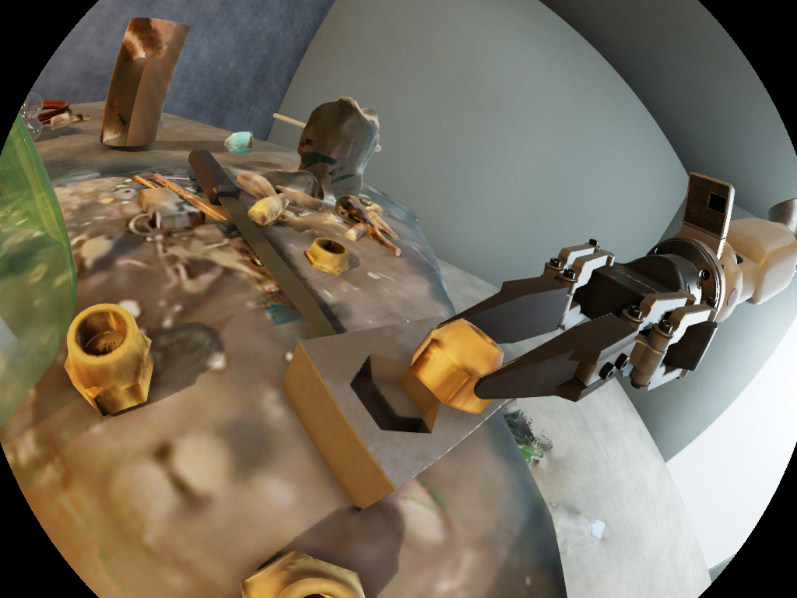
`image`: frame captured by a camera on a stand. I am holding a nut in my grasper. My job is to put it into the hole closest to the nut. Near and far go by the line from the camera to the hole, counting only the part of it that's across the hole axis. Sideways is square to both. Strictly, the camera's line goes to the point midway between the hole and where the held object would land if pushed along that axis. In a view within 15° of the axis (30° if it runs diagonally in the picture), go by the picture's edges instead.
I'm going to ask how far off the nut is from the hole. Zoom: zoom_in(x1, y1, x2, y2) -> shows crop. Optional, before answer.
zoom_in(300, 250, 550, 500)
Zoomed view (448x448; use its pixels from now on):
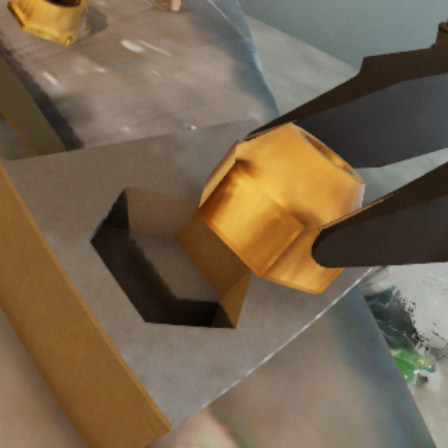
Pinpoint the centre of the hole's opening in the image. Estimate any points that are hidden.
[177, 254]
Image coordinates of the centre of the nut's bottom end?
[257, 239]
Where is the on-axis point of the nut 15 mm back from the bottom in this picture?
[314, 169]
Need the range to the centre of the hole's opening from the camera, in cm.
8.2 cm
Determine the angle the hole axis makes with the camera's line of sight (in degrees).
46 degrees
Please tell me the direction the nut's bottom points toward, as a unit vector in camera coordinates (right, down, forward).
[-0.57, 0.80, 0.19]
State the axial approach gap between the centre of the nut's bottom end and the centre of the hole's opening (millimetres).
4 mm
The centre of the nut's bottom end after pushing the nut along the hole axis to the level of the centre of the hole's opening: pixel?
[244, 253]
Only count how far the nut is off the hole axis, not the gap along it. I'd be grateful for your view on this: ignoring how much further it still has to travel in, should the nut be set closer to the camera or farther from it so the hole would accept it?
closer
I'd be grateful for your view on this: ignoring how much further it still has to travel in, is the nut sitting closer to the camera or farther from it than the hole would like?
farther
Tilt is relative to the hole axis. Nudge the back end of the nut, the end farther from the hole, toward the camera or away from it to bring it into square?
Toward the camera
